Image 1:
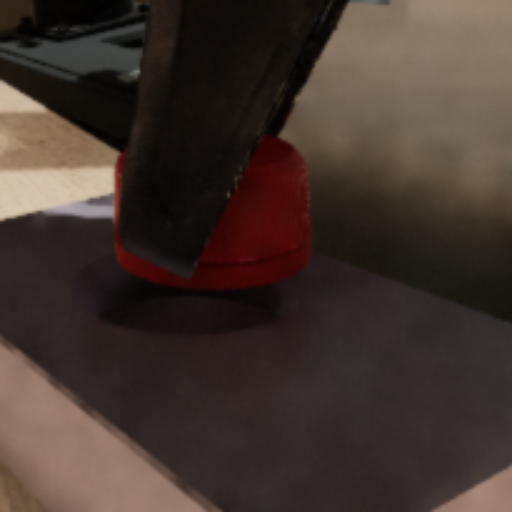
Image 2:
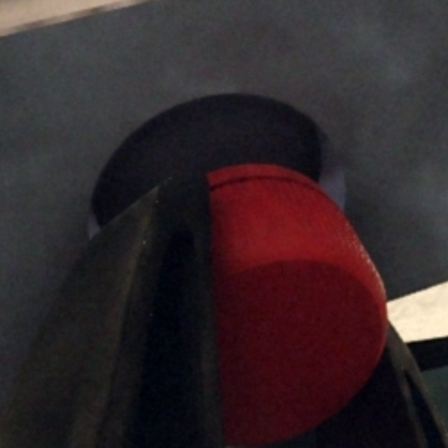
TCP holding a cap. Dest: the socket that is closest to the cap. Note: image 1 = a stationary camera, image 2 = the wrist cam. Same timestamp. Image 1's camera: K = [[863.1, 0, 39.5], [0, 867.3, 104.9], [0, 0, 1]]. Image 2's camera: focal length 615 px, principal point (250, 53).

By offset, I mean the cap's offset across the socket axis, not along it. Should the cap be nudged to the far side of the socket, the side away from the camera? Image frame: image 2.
No

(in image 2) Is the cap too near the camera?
No

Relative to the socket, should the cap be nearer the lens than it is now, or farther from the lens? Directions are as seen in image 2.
Nearer
